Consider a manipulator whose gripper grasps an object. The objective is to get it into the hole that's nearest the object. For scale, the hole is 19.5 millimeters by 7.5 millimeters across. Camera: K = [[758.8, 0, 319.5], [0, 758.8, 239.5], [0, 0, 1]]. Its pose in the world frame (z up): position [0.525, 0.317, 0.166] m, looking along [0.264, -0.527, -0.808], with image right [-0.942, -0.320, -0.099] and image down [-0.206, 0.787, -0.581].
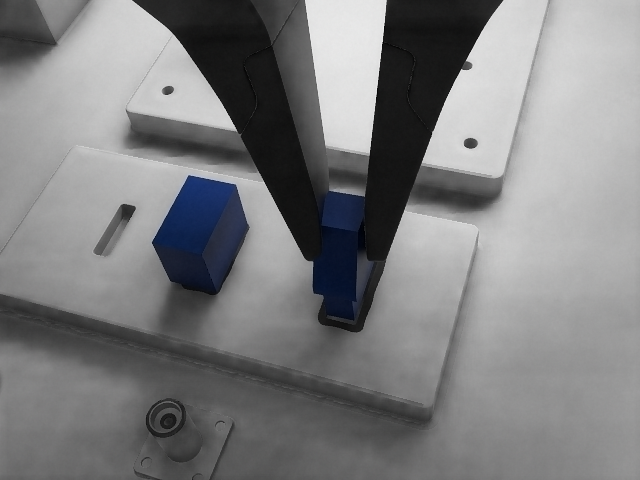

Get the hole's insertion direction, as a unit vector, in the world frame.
[0.00, 0.00, -1.00]

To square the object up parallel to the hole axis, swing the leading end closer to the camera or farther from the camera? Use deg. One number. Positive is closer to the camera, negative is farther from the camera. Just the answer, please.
-4

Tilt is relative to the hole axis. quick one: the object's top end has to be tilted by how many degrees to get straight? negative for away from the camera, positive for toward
+4°

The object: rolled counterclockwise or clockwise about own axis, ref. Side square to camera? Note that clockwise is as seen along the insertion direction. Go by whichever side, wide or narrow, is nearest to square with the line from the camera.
clockwise

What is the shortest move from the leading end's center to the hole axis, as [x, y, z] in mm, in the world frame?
[-0.2, -0.3, 0.0]

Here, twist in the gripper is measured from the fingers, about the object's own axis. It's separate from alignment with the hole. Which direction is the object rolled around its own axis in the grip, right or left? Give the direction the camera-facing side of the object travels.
left

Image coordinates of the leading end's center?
(351, 285)

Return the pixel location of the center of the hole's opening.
(352, 287)

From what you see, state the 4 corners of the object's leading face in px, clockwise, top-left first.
(348, 253), (375, 258), (354, 320), (325, 314)

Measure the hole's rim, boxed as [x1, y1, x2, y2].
[324, 250, 379, 325]

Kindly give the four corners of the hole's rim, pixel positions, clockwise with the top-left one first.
(349, 250), (379, 257), (355, 325), (324, 317)

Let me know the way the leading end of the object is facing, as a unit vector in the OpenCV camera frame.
[0.10, 0.64, 0.76]

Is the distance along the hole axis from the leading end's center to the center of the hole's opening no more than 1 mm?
yes

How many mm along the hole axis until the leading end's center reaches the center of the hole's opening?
1 mm

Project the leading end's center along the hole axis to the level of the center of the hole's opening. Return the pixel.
(351, 287)

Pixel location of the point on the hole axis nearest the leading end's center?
(352, 285)
